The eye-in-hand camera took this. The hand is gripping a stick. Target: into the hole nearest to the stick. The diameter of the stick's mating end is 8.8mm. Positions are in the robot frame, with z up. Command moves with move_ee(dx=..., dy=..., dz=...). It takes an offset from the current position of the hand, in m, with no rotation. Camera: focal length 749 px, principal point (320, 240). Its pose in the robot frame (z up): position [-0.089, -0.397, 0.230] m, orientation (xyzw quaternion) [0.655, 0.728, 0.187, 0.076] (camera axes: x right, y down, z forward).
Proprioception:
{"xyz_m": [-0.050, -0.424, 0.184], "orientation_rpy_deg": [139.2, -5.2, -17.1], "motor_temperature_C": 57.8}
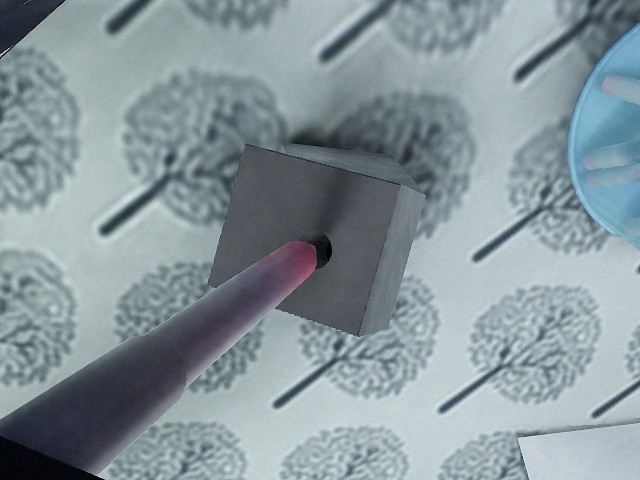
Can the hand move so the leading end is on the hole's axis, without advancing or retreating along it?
move_ee(dx=0.000, dy=0.000, dz=0.000)

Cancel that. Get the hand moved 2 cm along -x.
move_ee(dx=-0.020, dy=0.000, dz=0.000)
